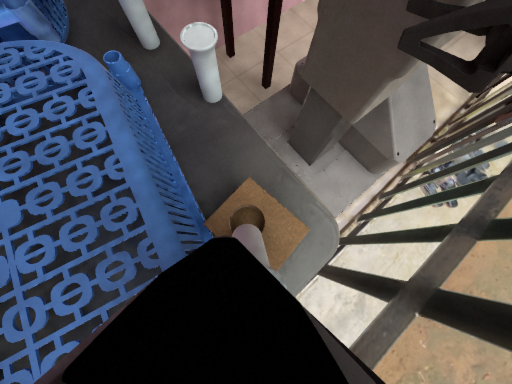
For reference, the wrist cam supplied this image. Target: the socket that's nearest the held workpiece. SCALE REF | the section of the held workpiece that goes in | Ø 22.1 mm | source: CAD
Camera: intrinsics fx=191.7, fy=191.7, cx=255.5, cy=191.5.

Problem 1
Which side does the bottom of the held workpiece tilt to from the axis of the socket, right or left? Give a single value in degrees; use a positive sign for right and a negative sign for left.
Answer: -2
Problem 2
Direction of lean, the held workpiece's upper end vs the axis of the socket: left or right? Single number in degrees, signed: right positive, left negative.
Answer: 2
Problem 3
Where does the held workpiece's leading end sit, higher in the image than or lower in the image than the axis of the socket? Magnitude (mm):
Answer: lower, 12 mm
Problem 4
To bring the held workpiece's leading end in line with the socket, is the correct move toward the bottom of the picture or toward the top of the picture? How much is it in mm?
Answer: up, 12 mm
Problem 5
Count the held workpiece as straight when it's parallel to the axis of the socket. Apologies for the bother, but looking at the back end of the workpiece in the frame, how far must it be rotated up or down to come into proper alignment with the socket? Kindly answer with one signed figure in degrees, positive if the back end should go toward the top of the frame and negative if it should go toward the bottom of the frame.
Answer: +24°
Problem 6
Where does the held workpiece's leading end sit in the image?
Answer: x=246, y=237
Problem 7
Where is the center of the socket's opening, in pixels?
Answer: x=247, y=221
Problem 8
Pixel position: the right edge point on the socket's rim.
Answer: x=265, y=222
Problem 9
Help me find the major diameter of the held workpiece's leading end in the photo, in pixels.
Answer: 30 px
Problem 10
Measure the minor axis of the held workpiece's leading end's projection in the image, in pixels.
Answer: 28 px
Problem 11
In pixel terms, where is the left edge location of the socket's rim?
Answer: x=229, y=221
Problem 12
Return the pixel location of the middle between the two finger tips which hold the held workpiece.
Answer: x=250, y=278
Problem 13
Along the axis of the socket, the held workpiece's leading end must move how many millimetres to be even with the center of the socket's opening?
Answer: Can't tell exactly when looking along the axis: probably 0 to 15 mm. A side view would help.
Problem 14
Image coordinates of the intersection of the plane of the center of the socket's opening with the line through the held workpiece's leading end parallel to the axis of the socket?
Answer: x=247, y=238
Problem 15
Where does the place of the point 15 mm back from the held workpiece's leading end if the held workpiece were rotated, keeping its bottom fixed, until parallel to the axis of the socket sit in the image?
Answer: x=246, y=237
